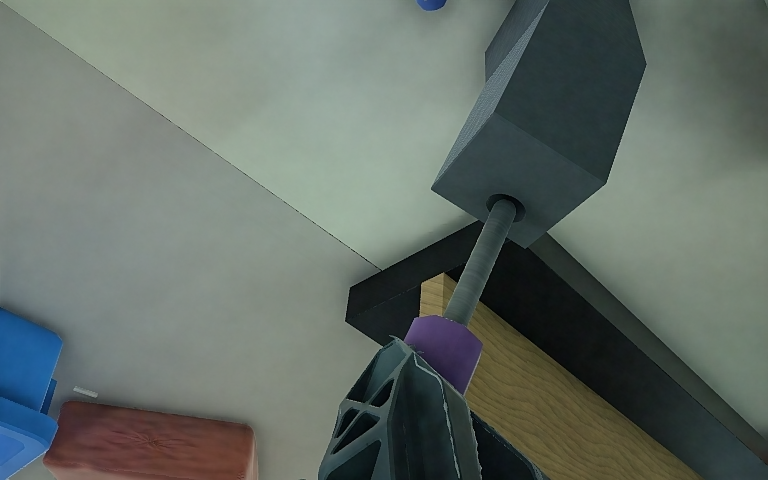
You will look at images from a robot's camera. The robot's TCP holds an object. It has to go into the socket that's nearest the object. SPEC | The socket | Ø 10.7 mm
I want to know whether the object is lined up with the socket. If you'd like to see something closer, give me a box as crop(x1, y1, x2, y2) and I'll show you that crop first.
crop(420, 130, 570, 280)
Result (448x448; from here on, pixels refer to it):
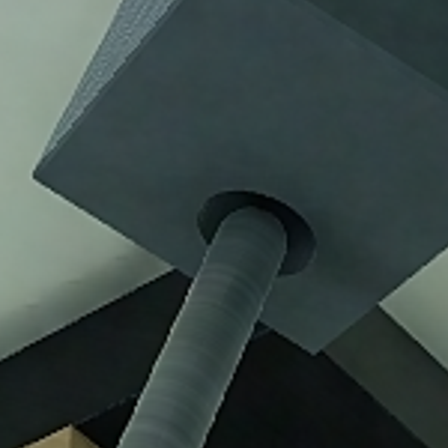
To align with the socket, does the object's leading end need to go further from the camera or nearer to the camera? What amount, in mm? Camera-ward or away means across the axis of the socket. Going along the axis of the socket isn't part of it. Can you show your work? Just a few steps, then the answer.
Leading end at (262, 217), socket at (256, 234)
Gap along the axis ≈ 1.0 mm
Pushed straight in, it lands at (265, 209)
Its miss has a component of 26.6 px nearer to the camera
Scale that way ≈ 7.37 px/mm
Offset = 26.6 / 7.37 = 3.6 mm
=> Further, 3.6 mm
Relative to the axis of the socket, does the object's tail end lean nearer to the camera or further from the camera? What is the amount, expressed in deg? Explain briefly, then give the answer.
If it were straight, the object would be seen about 51° from end-on
It's seen about 51° from end-on
Its tail end leans 51 - 51 = 0°
=> 0°
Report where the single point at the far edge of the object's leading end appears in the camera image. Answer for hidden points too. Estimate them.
(254, 235)
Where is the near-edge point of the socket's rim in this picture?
(272, 197)
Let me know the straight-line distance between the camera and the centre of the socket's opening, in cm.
18.7 cm
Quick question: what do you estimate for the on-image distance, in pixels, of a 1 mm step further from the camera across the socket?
7.3
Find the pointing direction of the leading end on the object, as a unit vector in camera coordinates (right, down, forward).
[0.41, -0.74, 0.53]
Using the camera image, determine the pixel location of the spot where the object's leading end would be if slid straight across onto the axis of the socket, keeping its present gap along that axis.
(252, 242)
